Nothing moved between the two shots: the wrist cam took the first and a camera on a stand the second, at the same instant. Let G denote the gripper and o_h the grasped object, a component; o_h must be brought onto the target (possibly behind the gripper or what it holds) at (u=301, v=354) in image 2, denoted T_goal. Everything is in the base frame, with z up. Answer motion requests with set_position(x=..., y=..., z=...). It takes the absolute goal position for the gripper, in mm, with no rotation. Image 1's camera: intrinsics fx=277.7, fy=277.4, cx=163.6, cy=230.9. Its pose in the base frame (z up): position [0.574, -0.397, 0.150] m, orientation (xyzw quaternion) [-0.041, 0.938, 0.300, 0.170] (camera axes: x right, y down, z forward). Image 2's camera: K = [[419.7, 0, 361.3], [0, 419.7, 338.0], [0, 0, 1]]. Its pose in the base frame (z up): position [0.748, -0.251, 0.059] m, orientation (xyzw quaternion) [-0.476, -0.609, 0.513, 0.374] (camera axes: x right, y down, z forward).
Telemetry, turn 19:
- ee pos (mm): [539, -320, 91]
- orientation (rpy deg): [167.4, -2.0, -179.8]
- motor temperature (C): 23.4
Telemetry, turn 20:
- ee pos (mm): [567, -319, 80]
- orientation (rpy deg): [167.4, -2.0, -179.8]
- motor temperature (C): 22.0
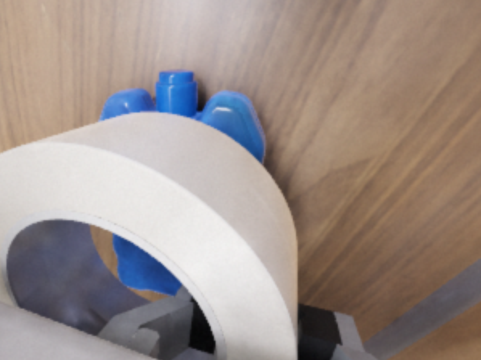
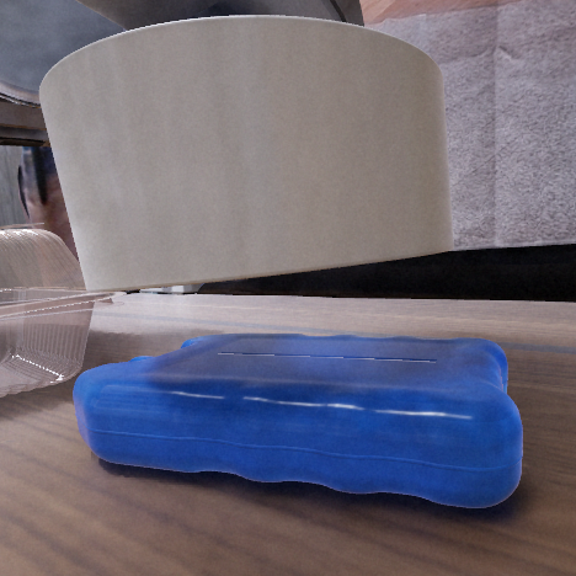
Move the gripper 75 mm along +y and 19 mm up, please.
set_position(x=567, y=-244, z=99)
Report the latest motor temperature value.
22.0 C
